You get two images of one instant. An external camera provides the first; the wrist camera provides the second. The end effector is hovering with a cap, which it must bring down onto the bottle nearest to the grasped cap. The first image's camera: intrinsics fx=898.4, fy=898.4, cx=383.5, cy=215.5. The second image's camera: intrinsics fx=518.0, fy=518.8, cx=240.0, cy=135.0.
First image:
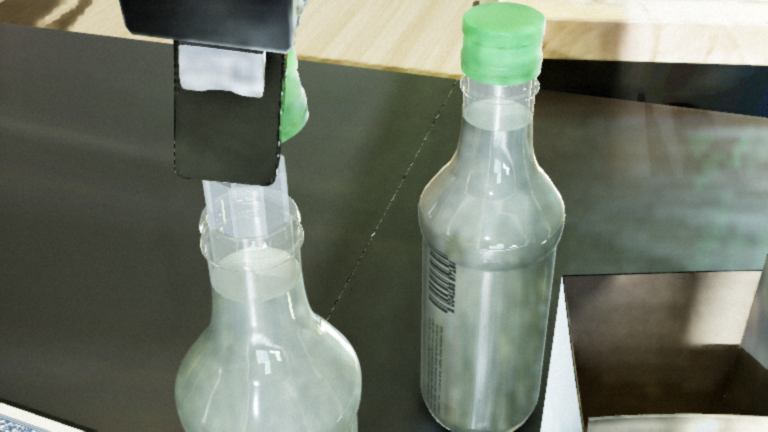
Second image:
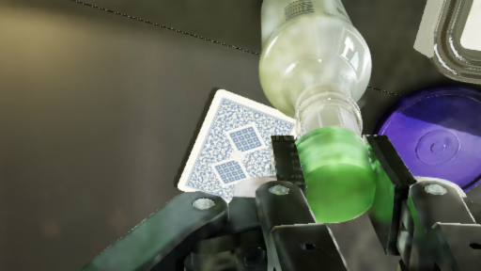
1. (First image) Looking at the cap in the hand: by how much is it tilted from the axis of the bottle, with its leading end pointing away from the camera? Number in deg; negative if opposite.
0

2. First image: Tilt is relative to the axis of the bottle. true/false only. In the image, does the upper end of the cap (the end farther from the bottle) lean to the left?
true

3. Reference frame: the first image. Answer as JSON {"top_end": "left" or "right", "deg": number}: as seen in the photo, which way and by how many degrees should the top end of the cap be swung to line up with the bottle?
{"top_end": "right", "deg": 8}

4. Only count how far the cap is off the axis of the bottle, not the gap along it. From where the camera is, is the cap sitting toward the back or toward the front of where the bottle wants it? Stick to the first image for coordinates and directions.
back

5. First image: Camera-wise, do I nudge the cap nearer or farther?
nearer
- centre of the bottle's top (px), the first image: [244, 167]
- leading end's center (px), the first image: [254, 124]
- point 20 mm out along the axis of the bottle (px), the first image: [235, 89]
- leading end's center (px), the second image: [327, 157]
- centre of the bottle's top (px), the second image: [334, 149]
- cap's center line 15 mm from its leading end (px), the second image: [334, 189]
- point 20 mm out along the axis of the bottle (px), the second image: [342, 183]
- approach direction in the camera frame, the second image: [0.03, -0.50, 0.86]
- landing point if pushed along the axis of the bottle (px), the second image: [324, 141]
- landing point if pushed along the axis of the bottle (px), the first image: [258, 159]
